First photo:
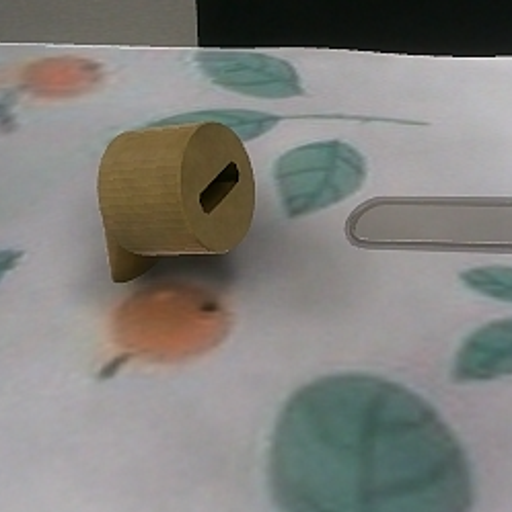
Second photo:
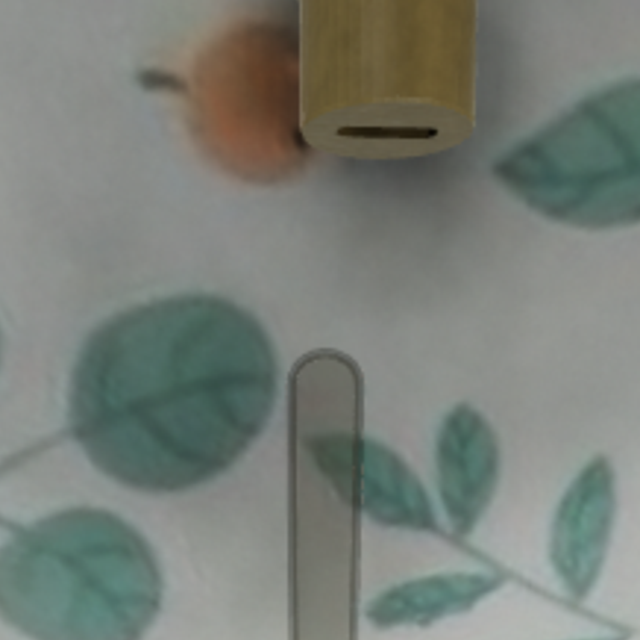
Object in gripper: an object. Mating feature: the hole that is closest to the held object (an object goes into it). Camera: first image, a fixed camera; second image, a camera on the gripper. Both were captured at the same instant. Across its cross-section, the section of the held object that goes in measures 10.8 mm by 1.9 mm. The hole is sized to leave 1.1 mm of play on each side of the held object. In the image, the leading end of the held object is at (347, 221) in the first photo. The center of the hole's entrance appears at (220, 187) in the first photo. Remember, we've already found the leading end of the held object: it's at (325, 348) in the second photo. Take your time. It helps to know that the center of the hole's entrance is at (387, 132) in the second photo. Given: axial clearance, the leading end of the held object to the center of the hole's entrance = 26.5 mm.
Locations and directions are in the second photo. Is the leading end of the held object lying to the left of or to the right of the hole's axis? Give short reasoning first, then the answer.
Leading end at (325, 348), hole at (387, 132)
Gap along the axis ≈ 26.5 mm
Pushed straight in, it lands at (324, 139)
Its miss has a component of 62.3 px to the left
Scale that way ≈ 7.68 px/mm
Offset = 62.3 / 7.68 = 8.1 mm
Answer: left

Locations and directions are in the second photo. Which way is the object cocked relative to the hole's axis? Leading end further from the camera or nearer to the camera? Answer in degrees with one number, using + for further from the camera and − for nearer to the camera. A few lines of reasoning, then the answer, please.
If it were straight, the object would be seen about 83° from end-on
It's seen about 88° from end-on
Its back end leans 88 - 83 = 5° further from the camera, so its leading end points nearer to the camera
Answer: -5

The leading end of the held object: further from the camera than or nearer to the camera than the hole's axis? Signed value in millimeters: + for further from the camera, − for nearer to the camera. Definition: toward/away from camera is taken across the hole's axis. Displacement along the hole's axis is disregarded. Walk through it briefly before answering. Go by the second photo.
The second photo: leading end at (325, 348), hole at (387, 132)
The first photo: leading end at (347, 221), hole at (220, 187)
Let g be the gap along the axis, d the offset away from the second photo's camera, and s the offset to the right in the second photo
s ≈ -8.1 mm
In the second photo it looks 25.8 mm out along the axis: 0.96 g + 0.3 d + 0.01 s = 25.8
In the first photo it looks 6.3 mm across the axis (down is positive): 0.82 d - 0.58 s = 6.3
Solving: g = 26.3 mm, d = 2.0 mm
Answer: +2.0

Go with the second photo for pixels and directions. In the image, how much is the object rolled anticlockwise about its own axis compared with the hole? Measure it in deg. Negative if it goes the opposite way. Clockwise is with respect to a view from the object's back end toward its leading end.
+12
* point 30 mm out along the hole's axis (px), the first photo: (381, 176)
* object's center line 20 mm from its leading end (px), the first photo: (478, 226)
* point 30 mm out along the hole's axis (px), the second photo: (385, 372)
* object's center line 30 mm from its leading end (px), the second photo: (324, 568)
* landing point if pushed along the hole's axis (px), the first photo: (204, 227)

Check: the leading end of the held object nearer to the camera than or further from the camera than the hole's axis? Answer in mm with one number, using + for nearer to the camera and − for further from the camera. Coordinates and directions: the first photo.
+5.3

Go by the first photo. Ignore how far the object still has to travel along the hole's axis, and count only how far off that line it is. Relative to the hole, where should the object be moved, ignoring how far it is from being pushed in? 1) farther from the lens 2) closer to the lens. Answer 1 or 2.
1
